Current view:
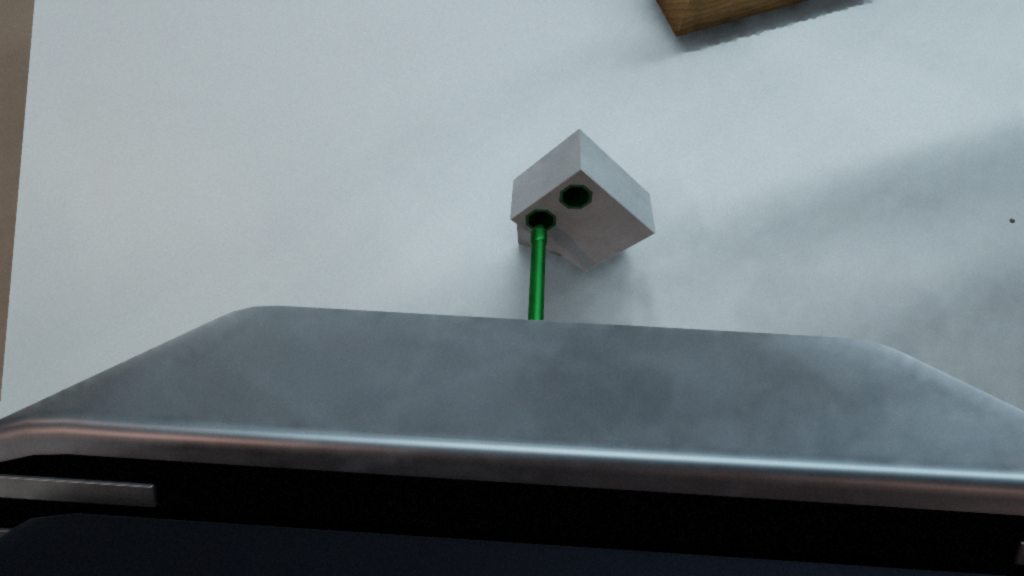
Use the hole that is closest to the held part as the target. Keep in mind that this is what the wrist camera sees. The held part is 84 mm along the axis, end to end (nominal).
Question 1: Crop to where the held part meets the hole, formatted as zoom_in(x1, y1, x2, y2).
zoom_in(470, 190, 590, 310)
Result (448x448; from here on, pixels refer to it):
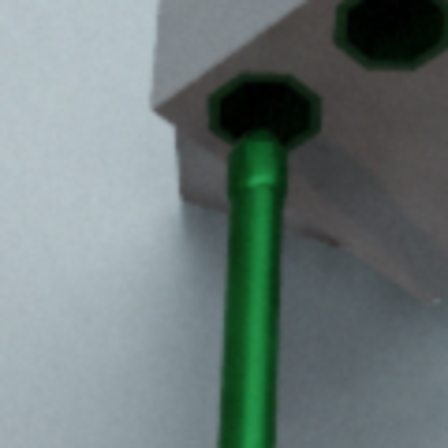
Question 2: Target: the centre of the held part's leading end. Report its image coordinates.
(259, 134)
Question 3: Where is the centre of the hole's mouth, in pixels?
(264, 114)
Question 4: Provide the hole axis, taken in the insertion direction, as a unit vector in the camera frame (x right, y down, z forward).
[0.06, -0.80, 0.60]
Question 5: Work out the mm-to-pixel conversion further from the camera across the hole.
6.9
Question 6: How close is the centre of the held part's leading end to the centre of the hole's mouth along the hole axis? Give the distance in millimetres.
4.5 mm
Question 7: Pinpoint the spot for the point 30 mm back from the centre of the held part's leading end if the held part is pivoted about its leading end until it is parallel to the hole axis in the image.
(251, 373)
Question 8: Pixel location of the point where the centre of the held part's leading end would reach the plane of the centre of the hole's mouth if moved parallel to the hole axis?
(260, 102)
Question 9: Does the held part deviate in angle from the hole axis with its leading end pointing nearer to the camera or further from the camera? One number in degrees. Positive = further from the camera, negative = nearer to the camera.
-5
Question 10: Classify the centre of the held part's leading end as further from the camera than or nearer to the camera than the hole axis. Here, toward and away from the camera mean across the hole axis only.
Nearer
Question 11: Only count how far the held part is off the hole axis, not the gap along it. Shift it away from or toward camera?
Away
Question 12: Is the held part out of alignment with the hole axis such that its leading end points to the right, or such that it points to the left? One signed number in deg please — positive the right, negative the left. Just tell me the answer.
0
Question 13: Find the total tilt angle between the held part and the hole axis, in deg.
5°
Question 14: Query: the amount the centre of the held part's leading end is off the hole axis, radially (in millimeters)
1.7 mm
